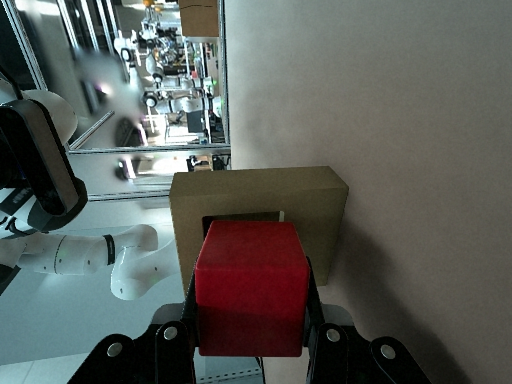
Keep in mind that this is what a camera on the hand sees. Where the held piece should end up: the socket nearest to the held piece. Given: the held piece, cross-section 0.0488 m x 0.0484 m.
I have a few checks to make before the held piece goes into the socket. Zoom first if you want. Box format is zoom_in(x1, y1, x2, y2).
zoom_in(130, 154, 360, 384)
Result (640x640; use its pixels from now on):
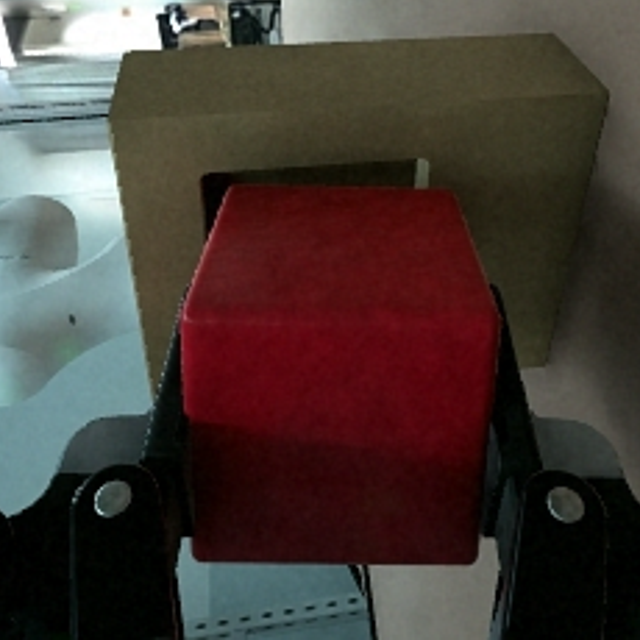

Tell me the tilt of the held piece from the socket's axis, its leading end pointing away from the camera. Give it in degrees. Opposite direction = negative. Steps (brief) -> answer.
Leading end at (339,285)
30 mm back along its center line: (338,371)
If it were straight, that would be at (362,399)
The difference has a component of 27.1 px toward the camera
At about 3.58 px/mm, that's 27.1 / 3.58 = 7.6 mm
Its tail end leans asin(7.6 / 30) = 15° that way, so its leading end points away from the camera
Answer: 15

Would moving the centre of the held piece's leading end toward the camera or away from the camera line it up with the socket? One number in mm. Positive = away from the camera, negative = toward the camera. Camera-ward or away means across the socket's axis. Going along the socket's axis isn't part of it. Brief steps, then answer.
Leading end at (339,285), socket at (316,255)
Gap along the axis ≈ 12.9 mm
Pushed straight in, it lands at (331,246)
Its miss has a component of 5.4 px toward the camera
Scale that way ≈ 3.2 px/mm
Offset = 5.4 / 3.2 = 1.7 mm
Answer: 1.7

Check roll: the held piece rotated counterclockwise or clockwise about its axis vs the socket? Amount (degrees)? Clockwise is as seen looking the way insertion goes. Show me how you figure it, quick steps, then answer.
Across its leading end, its midline runs from (230,283) to (447,287)
Matched to the socket, that would run from (230,284) to (447,285)
So it's rolled about 1° clockwise
Answer: 1° clockwise

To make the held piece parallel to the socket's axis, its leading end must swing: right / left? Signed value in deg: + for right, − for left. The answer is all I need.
-6

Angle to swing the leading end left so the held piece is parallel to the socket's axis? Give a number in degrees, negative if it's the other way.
6

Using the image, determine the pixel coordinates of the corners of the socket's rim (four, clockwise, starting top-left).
(198,173), (430,157), (413,322), (213,342)

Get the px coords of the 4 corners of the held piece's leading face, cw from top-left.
(228,181), (454,185), (440,379), (232,376)

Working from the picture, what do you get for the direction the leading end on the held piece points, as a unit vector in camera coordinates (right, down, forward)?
[-0.01, -0.29, 0.96]

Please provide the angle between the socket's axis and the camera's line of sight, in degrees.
42
